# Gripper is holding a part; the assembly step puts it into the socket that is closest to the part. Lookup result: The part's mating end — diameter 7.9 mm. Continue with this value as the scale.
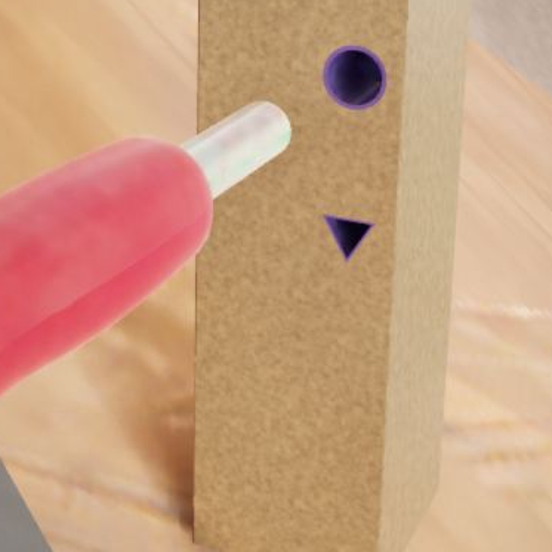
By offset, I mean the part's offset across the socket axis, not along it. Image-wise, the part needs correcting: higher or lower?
Lower
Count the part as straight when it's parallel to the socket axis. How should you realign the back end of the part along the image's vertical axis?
Tilt it down
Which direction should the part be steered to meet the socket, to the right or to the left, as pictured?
It should be steered to the right.
